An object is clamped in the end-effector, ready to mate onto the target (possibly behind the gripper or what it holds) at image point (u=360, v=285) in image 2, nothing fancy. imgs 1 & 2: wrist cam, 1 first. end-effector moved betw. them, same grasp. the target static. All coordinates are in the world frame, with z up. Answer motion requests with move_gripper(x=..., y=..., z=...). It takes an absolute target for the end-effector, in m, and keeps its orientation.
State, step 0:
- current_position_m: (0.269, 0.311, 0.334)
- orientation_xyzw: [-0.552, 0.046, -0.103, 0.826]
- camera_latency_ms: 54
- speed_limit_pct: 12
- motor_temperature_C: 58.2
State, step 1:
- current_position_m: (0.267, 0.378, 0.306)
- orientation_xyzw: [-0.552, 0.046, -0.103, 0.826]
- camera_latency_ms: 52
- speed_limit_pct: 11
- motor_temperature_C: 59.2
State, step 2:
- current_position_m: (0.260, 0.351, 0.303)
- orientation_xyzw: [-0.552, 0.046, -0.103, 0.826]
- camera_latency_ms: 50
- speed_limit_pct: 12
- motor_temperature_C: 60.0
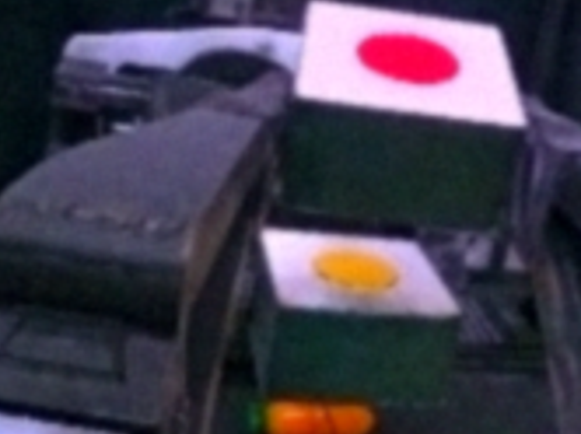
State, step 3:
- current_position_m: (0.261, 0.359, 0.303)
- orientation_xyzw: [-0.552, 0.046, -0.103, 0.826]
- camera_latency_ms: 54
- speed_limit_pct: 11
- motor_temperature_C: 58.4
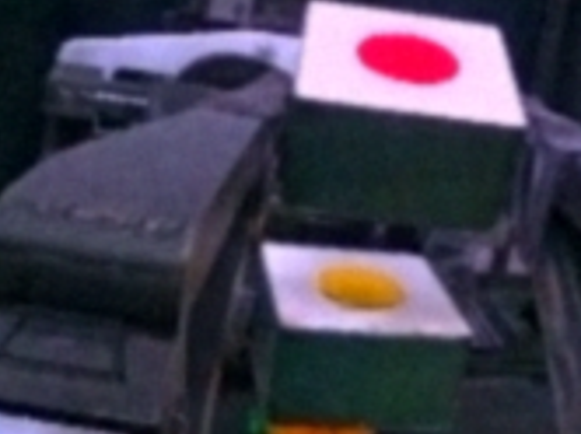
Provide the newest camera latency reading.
54 ms
